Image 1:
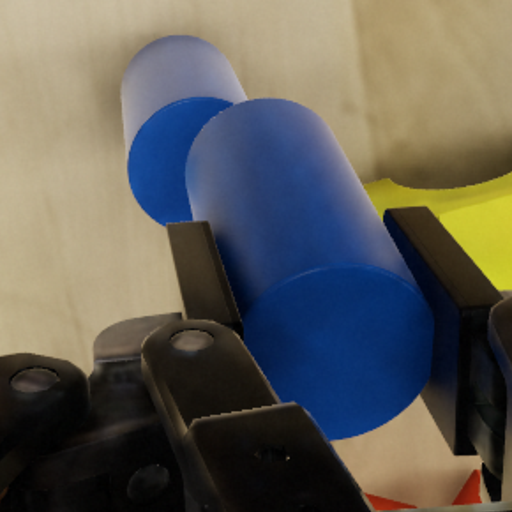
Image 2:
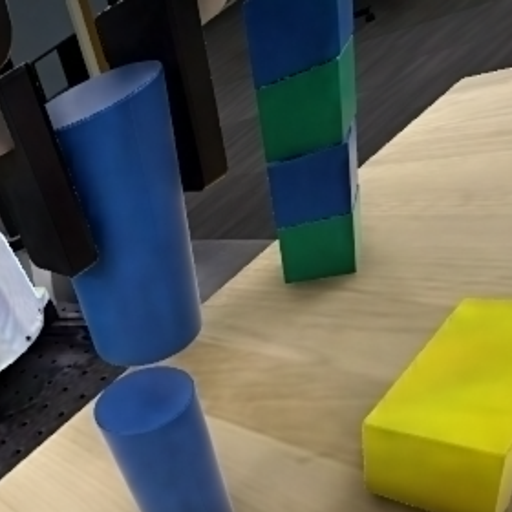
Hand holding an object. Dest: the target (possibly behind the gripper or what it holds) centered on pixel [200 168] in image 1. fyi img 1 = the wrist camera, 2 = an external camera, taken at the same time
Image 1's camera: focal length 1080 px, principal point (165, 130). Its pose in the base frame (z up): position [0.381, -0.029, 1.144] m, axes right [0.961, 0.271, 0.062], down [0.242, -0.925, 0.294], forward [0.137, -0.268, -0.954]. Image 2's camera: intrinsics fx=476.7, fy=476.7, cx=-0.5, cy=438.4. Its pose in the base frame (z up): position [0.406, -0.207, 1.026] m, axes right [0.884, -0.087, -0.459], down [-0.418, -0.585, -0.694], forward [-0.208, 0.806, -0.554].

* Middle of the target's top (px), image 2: (141, 397)
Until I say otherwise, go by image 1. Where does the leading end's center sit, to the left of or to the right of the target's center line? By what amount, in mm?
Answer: Right, 11 mm
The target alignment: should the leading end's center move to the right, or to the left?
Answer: Left
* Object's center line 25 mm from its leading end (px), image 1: (287, 234)
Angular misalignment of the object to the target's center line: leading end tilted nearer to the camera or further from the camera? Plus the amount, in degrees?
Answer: Nearer, 6.6 degrees
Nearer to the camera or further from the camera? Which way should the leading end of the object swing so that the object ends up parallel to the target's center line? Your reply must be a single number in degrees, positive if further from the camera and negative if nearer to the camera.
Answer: 6.6
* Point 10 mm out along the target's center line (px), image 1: (205, 185)
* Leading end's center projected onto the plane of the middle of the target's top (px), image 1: (252, 145)
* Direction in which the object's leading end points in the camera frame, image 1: [-0.08, -0.40, 0.91]
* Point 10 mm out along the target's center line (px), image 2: (130, 371)
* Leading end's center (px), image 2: (146, 332)
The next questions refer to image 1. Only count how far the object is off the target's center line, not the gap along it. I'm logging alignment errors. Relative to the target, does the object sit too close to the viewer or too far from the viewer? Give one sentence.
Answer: It sits too close to the viewer.
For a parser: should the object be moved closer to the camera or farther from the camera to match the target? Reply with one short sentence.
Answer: It should be moved farther from the camera.
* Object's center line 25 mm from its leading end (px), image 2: (126, 252)
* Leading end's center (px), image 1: (262, 169)
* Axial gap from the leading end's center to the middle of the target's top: 15 mm
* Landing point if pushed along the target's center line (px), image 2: (160, 372)
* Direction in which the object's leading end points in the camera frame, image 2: [0.40, 0.65, 0.64]
